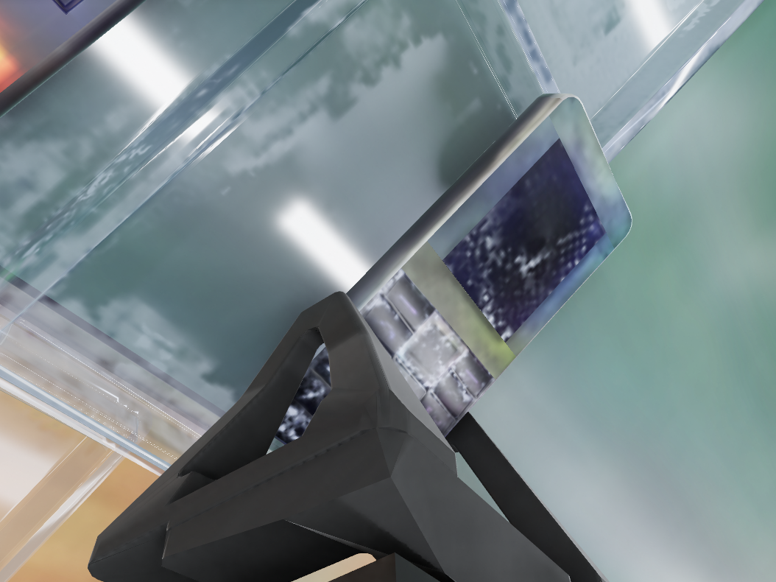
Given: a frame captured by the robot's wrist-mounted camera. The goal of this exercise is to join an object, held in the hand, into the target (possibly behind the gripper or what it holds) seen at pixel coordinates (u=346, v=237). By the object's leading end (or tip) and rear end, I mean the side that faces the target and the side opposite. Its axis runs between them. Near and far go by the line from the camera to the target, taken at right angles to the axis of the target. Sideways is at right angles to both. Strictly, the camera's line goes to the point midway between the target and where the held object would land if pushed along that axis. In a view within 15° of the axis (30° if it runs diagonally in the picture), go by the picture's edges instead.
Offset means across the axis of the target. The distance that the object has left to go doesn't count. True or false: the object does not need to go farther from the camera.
True
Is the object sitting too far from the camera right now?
Yes
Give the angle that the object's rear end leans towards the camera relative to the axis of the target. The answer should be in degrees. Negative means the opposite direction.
-2
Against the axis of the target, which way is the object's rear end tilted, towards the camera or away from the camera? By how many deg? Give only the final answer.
2° away
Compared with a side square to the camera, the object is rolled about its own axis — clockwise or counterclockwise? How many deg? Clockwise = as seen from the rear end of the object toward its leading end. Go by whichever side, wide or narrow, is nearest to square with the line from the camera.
19° clockwise
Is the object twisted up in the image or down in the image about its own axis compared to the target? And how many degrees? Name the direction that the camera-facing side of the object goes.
1° down
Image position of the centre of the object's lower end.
(448, 295)
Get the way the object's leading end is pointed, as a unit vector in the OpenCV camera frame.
[-0.56, -0.36, 0.75]
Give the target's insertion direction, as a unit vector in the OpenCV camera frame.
[-0.54, -0.35, 0.77]
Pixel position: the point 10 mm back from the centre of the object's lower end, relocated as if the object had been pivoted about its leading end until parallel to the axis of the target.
(465, 304)
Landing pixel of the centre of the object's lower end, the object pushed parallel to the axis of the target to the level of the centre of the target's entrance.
(434, 287)
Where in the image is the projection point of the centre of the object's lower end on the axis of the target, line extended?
(359, 243)
